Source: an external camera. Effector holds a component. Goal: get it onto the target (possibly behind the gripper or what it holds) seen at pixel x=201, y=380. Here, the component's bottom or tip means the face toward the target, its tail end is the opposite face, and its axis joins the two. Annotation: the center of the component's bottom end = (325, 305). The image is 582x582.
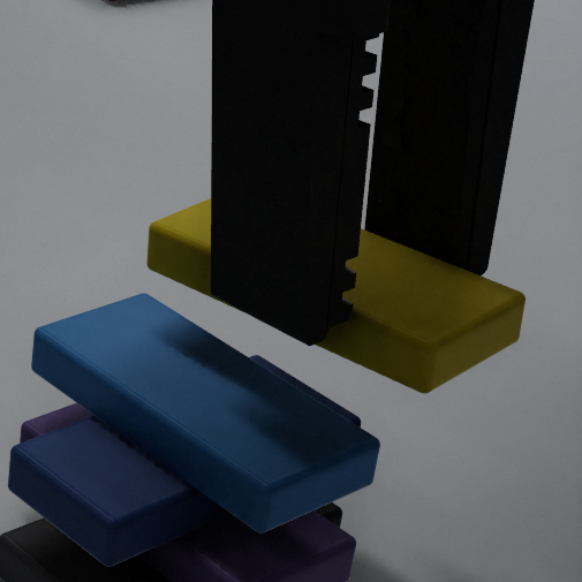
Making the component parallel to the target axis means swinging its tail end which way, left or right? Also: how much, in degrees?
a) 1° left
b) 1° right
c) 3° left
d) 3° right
d

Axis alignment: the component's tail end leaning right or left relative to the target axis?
Left

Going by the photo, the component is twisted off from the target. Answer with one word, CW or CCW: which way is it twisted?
CCW

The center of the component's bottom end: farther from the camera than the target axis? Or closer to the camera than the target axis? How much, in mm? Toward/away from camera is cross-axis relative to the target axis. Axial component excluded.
6.5 mm farther

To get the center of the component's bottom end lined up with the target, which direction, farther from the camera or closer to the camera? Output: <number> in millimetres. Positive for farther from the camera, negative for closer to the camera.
-6.5

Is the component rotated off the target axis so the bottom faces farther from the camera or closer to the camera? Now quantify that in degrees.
1° closer
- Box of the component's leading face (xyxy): [143, 226, 521, 398]
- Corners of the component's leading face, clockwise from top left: (143, 269), (242, 226), (521, 342), (425, 398)
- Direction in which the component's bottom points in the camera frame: [-0.02, 0.89, 0.45]
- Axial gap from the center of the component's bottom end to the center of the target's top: 9.6 mm
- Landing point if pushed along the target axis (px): (314, 371)
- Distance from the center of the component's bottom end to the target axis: 15.1 mm
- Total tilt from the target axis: 3°
